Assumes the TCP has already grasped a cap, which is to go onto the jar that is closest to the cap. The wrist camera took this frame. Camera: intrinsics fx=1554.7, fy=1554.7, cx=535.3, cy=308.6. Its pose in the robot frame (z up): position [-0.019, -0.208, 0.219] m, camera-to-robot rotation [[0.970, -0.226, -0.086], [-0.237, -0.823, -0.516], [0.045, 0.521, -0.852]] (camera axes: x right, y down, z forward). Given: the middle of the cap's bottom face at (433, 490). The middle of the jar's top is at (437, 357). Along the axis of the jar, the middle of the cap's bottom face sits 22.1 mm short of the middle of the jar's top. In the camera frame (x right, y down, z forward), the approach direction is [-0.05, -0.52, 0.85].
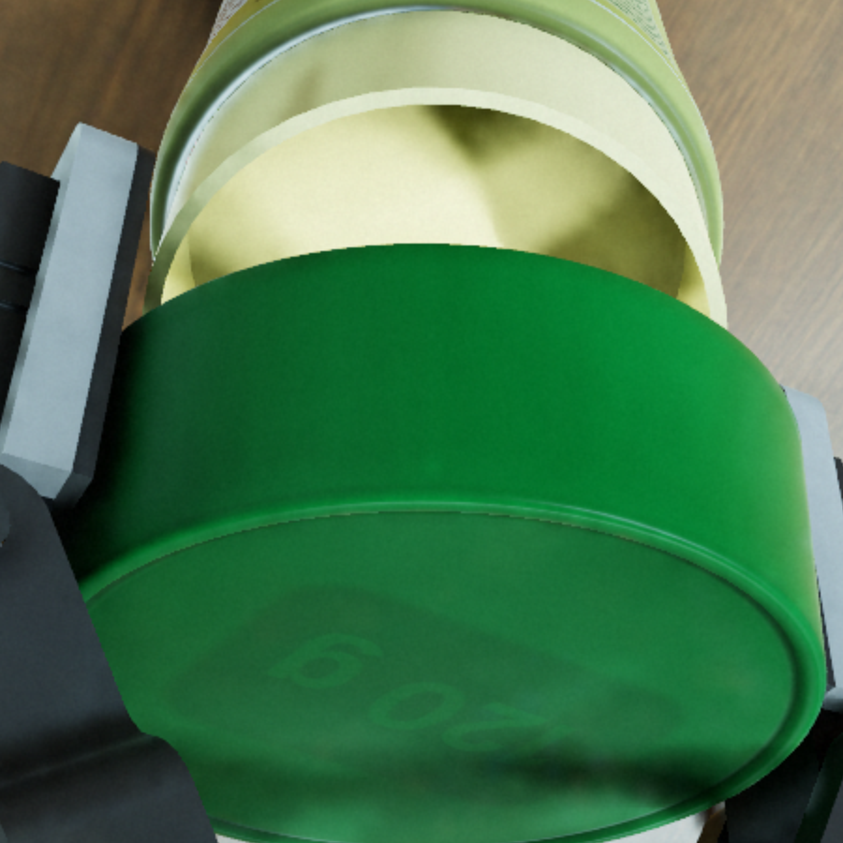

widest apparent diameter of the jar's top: 589 px
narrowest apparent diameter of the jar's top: 487 px
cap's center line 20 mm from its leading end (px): (428, 687)
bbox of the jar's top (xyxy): [138, 85, 726, 581]
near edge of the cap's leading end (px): (436, 241)
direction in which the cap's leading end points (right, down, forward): [-0.02, -0.76, 0.64]
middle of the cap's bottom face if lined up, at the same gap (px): (435, 487)
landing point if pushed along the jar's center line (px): (435, 360)
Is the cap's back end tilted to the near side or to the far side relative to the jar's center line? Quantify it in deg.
far side, 18°
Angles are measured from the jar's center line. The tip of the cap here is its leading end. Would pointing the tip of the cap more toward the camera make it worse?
Yes
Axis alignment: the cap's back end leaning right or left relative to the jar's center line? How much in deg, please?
0°
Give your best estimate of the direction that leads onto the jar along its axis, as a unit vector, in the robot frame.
[0.00, 0.00, -1.00]
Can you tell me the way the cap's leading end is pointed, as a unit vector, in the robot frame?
[0.10, 0.30, -0.95]
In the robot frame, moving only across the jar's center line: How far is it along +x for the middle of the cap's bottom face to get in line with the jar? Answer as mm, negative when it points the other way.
0.2
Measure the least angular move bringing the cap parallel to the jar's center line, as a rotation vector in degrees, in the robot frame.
[-18, 6, 0]
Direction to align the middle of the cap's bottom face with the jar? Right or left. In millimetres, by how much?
right, 0.1 mm
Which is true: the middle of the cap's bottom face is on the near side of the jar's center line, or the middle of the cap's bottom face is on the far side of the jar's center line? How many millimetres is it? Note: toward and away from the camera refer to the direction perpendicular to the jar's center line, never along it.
far side, 0.4 mm
